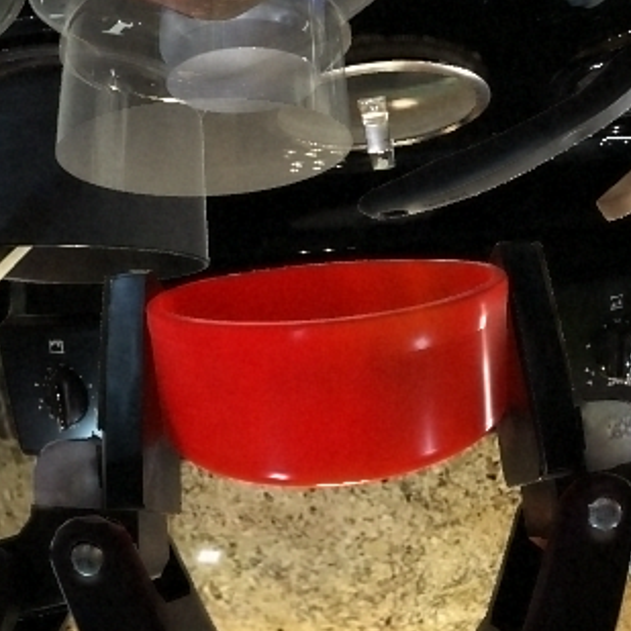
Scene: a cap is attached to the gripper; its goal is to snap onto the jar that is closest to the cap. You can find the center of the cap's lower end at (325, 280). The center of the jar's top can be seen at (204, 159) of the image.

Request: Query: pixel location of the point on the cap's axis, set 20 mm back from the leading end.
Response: (334, 399)
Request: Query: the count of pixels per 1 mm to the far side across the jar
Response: 1.9
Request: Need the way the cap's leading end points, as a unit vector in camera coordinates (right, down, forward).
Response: [-0.07, -1.00, 0.01]
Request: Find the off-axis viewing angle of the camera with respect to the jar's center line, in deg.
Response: 72.2 degrees
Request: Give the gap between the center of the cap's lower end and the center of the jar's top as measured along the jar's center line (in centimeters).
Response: 2.2 cm
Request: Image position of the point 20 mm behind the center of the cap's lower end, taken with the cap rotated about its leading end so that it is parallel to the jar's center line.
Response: (336, 406)
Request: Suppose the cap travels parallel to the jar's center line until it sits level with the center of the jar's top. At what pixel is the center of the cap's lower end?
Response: (314, 147)
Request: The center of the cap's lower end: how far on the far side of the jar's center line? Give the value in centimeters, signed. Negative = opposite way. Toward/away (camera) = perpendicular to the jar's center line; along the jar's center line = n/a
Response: -0.3
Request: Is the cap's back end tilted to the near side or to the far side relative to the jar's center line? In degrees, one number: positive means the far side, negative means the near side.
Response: 14.7
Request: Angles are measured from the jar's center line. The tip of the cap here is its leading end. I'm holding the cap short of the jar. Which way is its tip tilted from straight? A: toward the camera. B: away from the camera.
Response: A
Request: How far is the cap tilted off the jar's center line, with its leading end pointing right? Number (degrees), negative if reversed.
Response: -0.9
